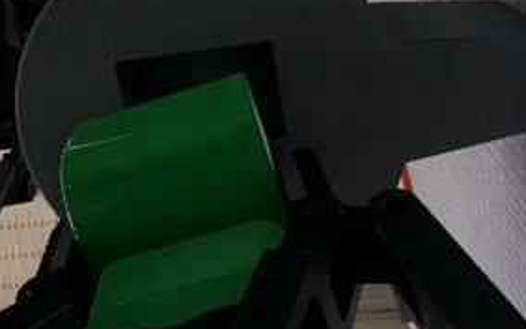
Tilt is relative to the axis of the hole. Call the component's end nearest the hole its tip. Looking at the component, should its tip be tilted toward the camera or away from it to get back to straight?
toward

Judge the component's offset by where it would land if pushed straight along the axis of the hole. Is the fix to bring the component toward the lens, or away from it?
Toward the lens, 6 mm.

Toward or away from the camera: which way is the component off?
Away from the camera

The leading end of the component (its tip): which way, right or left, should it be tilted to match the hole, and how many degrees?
Right, 3.6°

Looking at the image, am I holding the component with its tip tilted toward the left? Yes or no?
Yes

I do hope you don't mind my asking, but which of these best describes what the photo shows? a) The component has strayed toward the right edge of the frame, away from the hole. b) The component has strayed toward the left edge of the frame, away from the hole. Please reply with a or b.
b

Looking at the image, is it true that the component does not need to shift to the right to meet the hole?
No

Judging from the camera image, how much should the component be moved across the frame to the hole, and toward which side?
2 mm toward the right

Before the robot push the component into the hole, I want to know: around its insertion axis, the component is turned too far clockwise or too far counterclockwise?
Too far counterclockwise

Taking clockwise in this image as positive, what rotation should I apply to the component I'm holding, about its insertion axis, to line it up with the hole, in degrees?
+9.0°

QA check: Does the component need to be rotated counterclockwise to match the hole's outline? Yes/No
No
